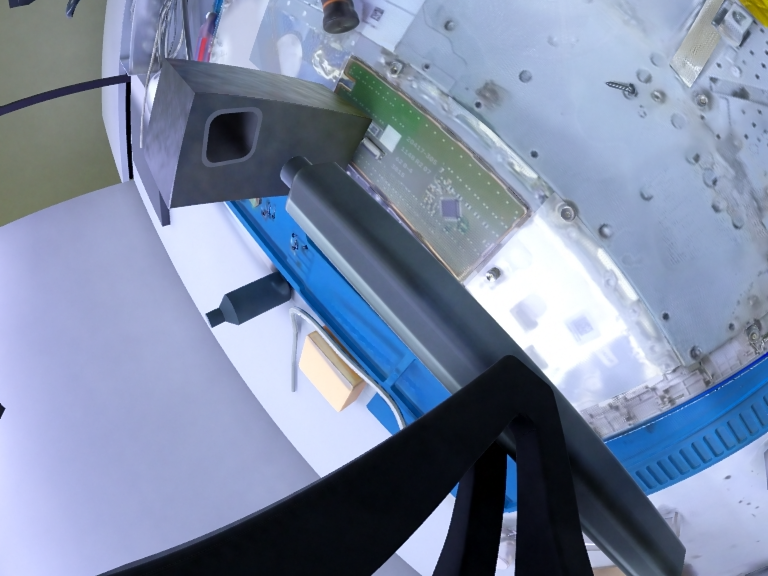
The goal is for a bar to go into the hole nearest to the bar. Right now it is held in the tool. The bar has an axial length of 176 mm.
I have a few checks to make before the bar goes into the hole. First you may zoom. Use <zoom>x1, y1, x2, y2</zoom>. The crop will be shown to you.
<zoom>110, 50, 460, 400</zoom>
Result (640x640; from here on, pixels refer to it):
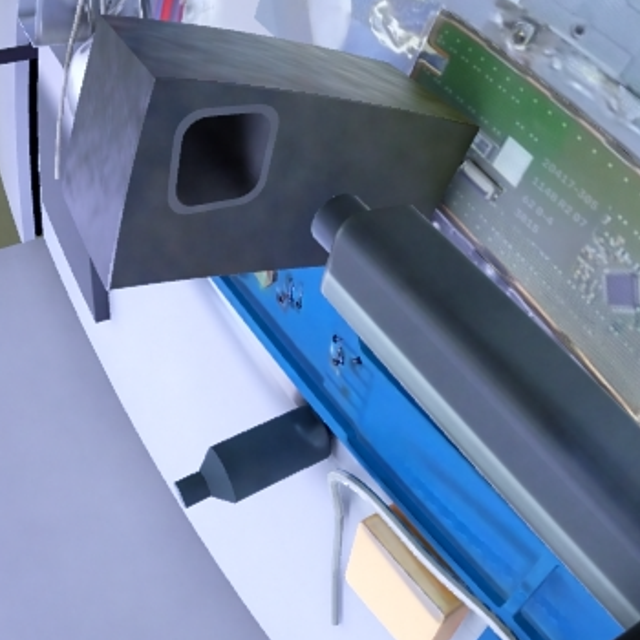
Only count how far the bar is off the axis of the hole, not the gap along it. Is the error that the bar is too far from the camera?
Yes
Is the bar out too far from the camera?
Yes
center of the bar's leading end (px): [335, 216]
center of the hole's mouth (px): [223, 159]
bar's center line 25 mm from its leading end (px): [427, 311]
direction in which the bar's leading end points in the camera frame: [-0.66, -0.71, 0.24]
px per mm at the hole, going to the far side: 4.0
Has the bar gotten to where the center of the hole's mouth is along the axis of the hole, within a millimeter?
no
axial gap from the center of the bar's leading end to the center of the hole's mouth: 26.3 mm
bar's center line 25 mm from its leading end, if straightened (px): [425, 309]
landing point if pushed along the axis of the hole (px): [265, 146]
